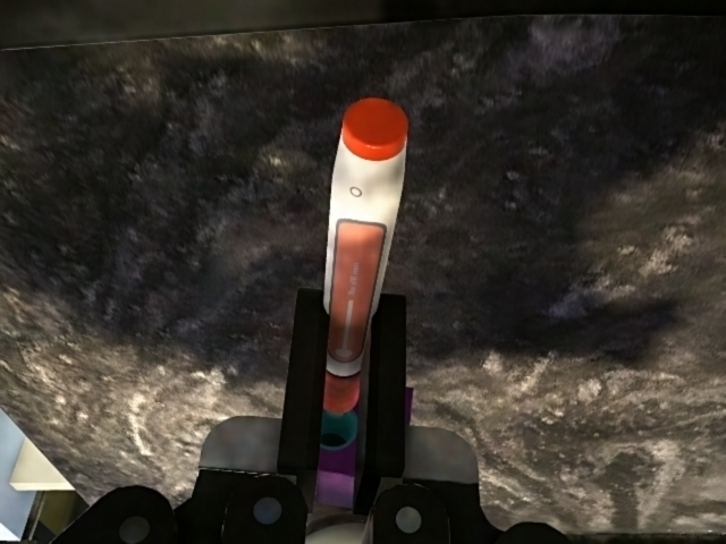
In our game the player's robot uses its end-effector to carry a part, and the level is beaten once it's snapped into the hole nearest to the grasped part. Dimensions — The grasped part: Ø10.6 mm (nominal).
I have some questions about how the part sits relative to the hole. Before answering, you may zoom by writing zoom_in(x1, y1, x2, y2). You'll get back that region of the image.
zoom_in(300, 300, 450, 450)
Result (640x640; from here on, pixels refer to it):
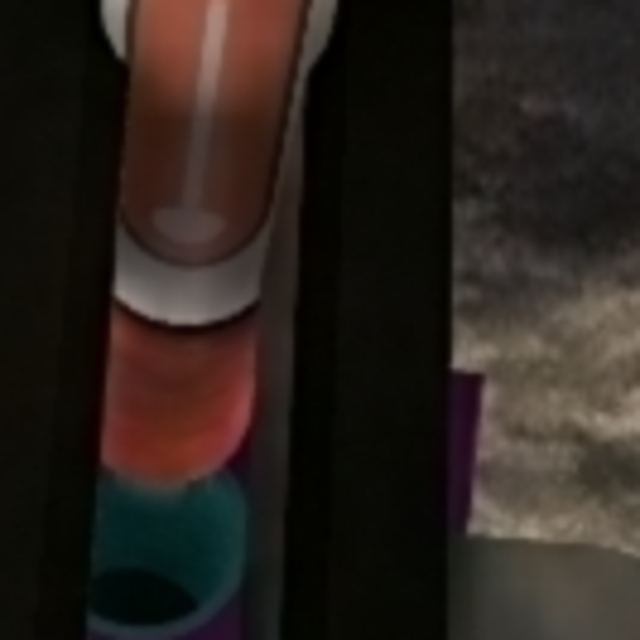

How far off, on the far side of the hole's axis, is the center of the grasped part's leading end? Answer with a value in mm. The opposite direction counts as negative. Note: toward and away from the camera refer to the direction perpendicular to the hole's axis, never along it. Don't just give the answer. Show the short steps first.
Leading end at [162, 399], hole at [142, 532]
Gap along the axis ≈ 18.2 mm
Pushed straight in, it lands at [150, 501]
Its miss has a component of 32.3 px to the far side
Scale that way ≈ 15.96 px/mm
Offset = 32.3 / 15.96 = 2.0 mm
Answer: 2.0

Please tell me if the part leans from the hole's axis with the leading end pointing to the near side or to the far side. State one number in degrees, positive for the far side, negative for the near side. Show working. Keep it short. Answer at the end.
If it were straight, the part would be seen about 20° from end-on
It's seen about 20° from end-on
Its rear end leans 20 - 20 = 0°
Answer: 0

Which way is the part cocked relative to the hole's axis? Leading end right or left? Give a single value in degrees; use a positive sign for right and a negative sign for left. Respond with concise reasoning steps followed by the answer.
Leading end at [162, 399]
30 mm back along its center line: [193, 179]
If it were straight, that would be at [189, 185]
The difference has a component of 3.3 px right
At about 20.79 px/mm, that's 3.3 / 20.79 = 0.2 mm
Its rear end leans asin(0.2 / 30) = 0° that way
Answer: 0

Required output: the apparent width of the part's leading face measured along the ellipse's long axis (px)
180 px

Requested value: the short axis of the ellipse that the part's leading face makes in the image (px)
171 px

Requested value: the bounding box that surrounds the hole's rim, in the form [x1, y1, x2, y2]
[47, 441, 236, 626]

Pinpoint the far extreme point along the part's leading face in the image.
[173, 315]

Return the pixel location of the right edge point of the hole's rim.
[236, 544]

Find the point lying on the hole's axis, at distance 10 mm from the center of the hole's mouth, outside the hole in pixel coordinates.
[148, 480]

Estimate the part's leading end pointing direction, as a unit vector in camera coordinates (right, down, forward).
[-0.08, 0.49, 0.87]

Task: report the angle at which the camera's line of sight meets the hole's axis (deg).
17 degrees

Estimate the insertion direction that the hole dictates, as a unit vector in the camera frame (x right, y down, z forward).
[-0.07, 0.49, 0.87]

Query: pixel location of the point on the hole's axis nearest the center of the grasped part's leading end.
[154, 433]
